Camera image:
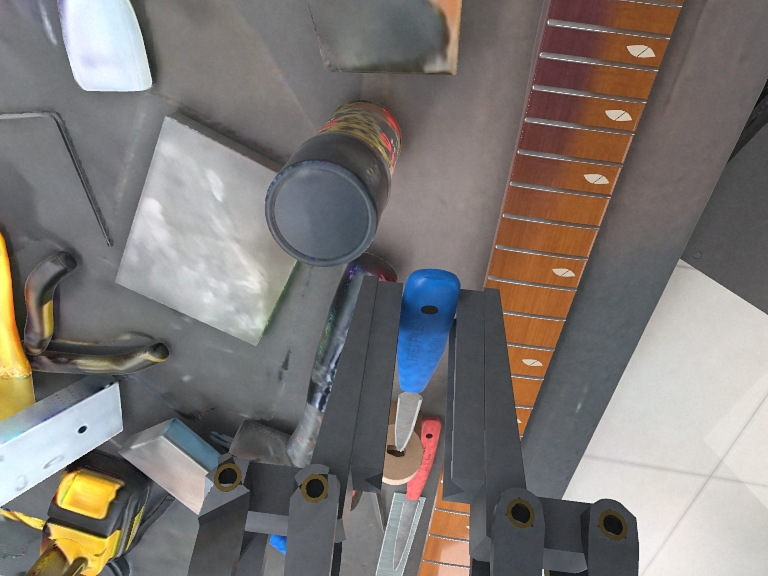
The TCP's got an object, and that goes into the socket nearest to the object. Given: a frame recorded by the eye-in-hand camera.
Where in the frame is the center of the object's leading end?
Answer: [399, 450]
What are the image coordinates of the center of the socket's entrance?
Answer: [396, 451]
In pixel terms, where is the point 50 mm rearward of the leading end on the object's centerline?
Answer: [404, 427]
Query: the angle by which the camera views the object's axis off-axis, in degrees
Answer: 14°
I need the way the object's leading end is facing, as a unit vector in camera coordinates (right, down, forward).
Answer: [-0.02, 0.52, 0.85]
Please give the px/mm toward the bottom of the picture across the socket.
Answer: 1.7
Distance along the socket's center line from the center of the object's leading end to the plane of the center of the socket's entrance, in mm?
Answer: Hard to tell when looking along the axis: roughly 0 to 14 mm. A look from the side would help.
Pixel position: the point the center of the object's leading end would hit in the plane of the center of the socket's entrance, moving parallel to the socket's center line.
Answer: [399, 451]
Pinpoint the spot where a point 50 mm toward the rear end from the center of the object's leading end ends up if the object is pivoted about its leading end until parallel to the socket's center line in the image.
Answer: [403, 432]
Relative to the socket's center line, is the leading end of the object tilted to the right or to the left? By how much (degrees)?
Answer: left, 1°
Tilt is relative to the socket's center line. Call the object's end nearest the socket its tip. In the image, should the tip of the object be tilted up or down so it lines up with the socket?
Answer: up
